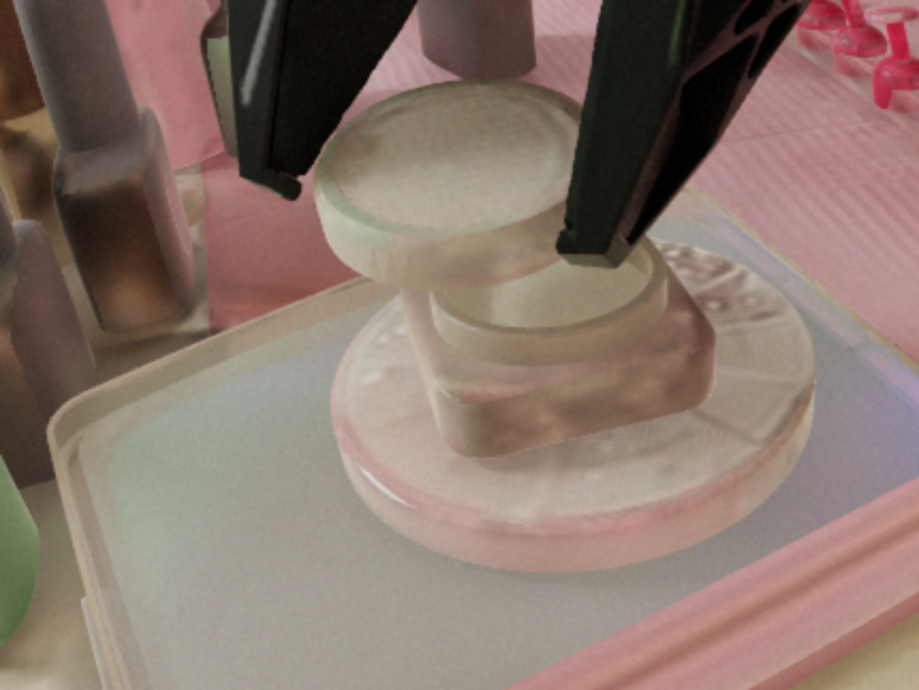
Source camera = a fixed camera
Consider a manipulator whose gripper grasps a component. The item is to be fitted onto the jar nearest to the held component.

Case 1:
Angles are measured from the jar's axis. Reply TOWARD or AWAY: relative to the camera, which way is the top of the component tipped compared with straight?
TOWARD
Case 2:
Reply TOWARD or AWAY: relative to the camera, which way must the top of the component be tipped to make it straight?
AWAY
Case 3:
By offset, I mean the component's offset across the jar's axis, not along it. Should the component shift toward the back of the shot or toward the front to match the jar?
Toward the front
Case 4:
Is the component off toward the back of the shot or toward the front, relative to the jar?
Toward the back
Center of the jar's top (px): [546, 271]
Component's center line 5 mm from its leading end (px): [459, 161]
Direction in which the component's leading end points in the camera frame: [0.01, 0.58, 0.81]
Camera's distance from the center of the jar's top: 12.5 cm
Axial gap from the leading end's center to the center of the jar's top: 9 mm
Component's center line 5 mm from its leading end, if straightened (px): [459, 157]
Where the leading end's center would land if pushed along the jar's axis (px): [475, 266]
